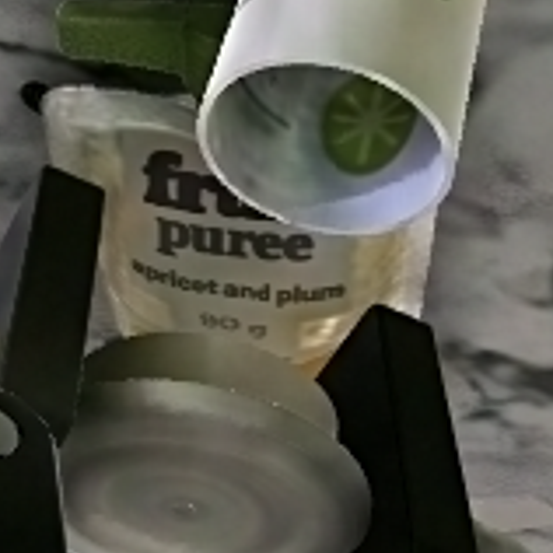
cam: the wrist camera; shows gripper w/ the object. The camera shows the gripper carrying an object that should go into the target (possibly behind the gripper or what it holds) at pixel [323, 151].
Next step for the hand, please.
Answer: Swing the object's back end 6° to the left and 4° further from the camera, pivoting on its leading end. Move the object 5.1 mm to the right and 2.5 mm nearer to the camera. Then guide it straight in.
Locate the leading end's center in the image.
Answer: (201,414)
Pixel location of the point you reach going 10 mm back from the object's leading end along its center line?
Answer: (185,502)
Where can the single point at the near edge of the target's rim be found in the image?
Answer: (348,69)
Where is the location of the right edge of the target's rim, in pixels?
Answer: (443,184)
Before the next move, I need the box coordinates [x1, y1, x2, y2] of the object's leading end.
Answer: [67, 332, 337, 485]
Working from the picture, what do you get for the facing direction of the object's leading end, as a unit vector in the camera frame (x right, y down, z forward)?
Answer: [0.15, -0.74, 0.65]
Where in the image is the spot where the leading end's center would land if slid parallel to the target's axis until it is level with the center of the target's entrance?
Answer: (276,153)
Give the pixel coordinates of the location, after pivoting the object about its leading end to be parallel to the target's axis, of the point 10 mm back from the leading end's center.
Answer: (175,502)
